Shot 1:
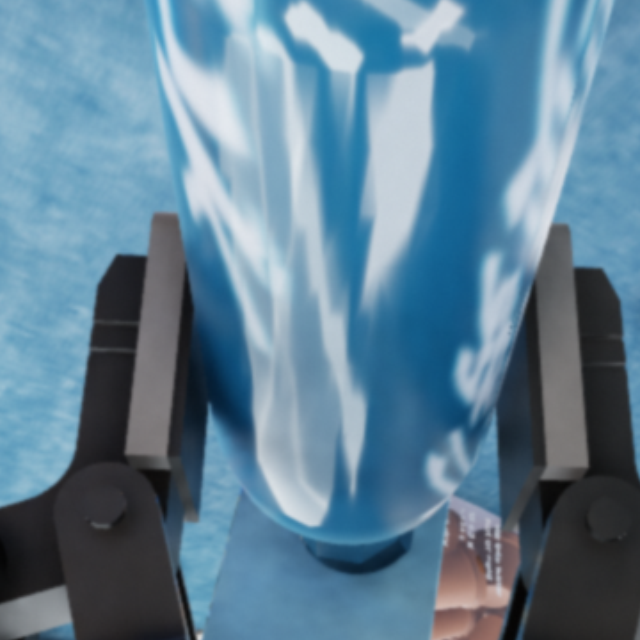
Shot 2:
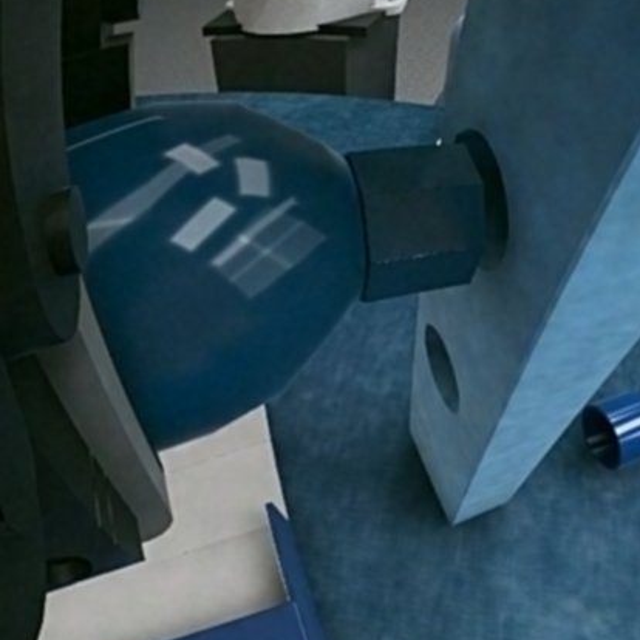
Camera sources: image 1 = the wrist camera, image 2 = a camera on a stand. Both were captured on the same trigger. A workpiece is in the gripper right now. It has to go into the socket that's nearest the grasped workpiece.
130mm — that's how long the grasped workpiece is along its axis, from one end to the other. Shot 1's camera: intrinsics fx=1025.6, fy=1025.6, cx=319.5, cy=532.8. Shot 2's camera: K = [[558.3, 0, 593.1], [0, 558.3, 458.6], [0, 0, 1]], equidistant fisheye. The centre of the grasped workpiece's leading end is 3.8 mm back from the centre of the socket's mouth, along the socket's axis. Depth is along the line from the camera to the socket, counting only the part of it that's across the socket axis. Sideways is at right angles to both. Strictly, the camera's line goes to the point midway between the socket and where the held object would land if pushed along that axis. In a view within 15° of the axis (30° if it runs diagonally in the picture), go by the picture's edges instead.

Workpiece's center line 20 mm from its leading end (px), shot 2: (319, 234)
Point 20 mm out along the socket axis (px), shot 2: (344, 232)
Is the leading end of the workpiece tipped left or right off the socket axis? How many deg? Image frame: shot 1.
0.5° left
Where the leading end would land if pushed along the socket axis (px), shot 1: (347, 522)
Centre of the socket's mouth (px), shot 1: (357, 521)
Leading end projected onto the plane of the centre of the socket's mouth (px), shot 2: (480, 207)
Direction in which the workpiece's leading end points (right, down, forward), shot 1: [0.00, 0.41, 0.91]
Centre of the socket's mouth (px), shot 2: (475, 201)
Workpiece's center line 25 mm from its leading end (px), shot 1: (351, 446)
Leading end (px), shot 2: (456, 212)
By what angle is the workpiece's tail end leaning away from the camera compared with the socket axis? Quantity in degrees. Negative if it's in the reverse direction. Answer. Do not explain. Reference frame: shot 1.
-6.7
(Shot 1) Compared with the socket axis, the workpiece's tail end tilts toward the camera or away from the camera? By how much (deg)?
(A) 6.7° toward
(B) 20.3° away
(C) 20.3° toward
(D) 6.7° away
A
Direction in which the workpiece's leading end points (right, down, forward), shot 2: [0.81, -0.30, 0.51]
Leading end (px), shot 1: (347, 511)
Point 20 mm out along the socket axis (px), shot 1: (361, 461)
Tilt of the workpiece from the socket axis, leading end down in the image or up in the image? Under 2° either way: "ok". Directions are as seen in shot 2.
Down
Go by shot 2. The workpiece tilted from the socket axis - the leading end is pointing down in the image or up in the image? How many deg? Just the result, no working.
5.2° down
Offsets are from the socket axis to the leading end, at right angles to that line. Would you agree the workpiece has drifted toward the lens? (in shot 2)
Yes
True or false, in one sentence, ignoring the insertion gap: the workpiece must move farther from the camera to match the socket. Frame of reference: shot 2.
True, it must move farther from the camera.
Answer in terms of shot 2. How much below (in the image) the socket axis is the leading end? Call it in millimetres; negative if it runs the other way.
1.2
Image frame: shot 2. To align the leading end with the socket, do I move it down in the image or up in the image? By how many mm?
1.2 mm up
